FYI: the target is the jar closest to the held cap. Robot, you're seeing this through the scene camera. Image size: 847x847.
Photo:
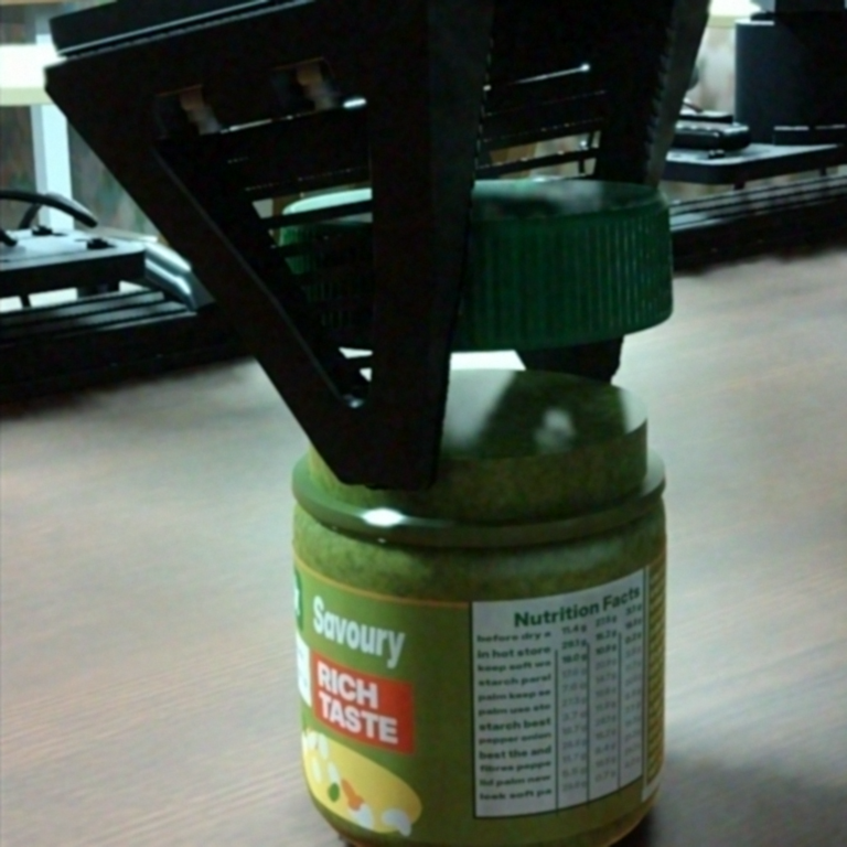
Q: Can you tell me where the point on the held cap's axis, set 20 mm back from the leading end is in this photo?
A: [474, 200]
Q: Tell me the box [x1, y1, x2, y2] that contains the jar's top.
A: [307, 368, 647, 455]
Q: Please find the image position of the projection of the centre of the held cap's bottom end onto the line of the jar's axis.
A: [476, 318]
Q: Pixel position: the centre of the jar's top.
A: [477, 408]
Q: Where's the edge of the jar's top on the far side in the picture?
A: [476, 368]
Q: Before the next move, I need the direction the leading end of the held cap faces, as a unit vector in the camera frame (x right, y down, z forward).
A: [0.05, 0.97, 0.22]
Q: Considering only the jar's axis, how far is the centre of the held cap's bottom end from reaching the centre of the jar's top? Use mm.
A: 16 mm
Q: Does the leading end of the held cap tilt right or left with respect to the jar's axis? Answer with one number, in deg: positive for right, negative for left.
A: +1
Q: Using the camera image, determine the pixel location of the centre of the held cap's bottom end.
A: [478, 317]
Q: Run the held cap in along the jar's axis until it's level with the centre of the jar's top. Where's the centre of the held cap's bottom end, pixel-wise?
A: [480, 407]
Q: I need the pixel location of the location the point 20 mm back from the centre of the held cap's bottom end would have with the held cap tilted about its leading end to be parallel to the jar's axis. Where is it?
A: [477, 201]
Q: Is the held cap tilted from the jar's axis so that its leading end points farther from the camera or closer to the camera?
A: closer
